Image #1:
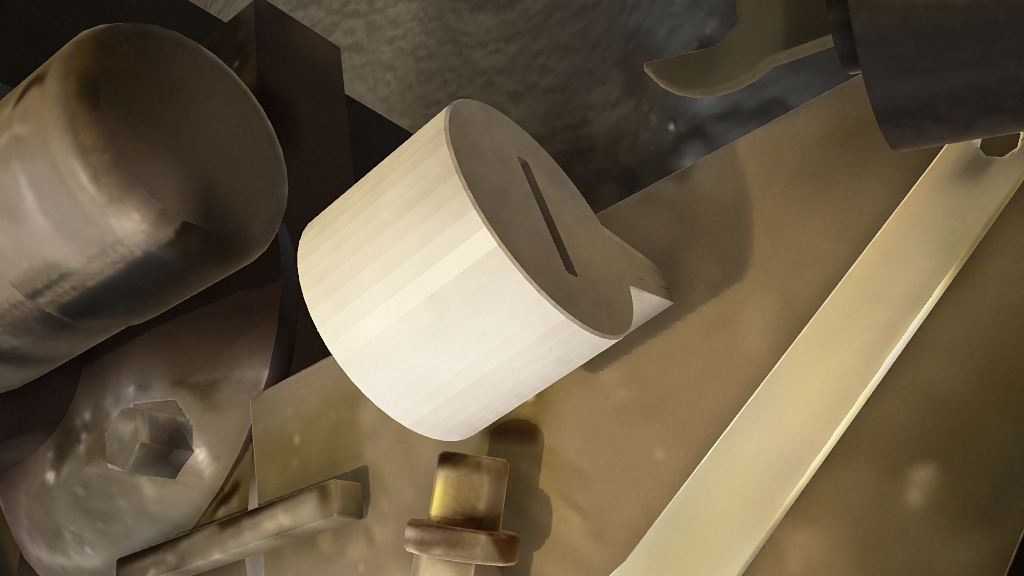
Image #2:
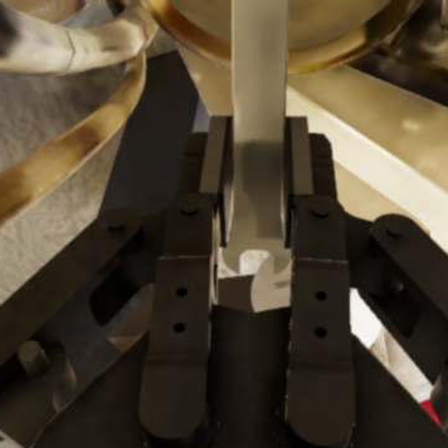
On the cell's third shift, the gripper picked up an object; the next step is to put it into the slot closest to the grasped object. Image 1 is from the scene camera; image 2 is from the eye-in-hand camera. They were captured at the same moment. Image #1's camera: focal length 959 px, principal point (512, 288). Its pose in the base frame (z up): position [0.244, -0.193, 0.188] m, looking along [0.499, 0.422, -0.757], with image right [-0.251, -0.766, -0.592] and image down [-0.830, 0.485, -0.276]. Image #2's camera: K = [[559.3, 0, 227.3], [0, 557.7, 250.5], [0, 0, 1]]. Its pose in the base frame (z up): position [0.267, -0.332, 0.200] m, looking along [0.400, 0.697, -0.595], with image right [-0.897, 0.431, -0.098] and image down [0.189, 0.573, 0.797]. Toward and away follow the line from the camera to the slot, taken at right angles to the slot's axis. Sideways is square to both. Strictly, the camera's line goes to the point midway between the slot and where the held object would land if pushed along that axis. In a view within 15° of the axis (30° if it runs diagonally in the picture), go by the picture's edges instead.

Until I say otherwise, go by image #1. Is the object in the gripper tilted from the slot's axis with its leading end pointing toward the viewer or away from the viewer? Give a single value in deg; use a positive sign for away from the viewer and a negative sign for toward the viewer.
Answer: 14
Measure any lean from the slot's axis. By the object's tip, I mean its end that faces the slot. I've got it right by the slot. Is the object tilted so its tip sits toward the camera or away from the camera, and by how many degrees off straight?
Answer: Tip away from the camera, 14°
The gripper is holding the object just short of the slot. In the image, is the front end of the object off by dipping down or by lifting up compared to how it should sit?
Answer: up
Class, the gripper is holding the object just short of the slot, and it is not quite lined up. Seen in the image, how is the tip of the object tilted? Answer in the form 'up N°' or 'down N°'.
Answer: up 24°
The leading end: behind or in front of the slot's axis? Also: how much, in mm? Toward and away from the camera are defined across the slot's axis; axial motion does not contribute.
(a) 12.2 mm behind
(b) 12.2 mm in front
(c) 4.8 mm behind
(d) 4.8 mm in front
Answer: b
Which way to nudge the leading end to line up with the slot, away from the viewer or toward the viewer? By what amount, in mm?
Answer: 12.2 mm away
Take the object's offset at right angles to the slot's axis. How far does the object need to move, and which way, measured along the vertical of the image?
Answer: 14.6 mm toward the bottom
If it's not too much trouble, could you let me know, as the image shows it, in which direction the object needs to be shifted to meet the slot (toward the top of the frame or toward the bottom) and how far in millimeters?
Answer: Toward the bottom of the frame, 14.6 mm
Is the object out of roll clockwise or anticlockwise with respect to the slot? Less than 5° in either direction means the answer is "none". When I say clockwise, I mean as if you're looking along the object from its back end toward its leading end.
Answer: none
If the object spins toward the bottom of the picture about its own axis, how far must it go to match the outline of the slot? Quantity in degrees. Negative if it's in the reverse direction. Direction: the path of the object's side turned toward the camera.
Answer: -2
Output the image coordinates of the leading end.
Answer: (647, 28)
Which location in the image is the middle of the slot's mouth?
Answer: (546, 214)
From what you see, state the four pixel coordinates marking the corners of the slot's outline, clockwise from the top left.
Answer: (516, 154), (527, 161), (579, 278), (567, 272)
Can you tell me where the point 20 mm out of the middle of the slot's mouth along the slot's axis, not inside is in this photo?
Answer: (632, 150)
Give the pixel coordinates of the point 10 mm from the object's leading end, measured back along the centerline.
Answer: (707, 13)
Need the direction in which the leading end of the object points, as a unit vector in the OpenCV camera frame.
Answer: [-0.85, 0.09, 0.52]
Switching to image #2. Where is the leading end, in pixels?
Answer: (256, 272)
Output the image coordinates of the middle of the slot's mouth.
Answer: (301, 279)
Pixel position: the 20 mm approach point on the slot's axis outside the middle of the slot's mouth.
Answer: (283, 255)
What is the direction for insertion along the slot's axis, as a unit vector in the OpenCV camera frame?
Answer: [0.49, 0.56, 0.67]
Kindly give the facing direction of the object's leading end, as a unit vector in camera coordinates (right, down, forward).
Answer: [0.03, 0.66, 0.75]
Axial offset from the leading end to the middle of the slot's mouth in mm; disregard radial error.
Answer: 36.3 mm
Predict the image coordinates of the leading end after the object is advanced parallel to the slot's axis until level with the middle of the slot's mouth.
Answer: (293, 315)
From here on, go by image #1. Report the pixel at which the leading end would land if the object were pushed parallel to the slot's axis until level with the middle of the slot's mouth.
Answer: (479, 163)
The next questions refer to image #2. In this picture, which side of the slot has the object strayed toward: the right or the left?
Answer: It has strayed toward the left.
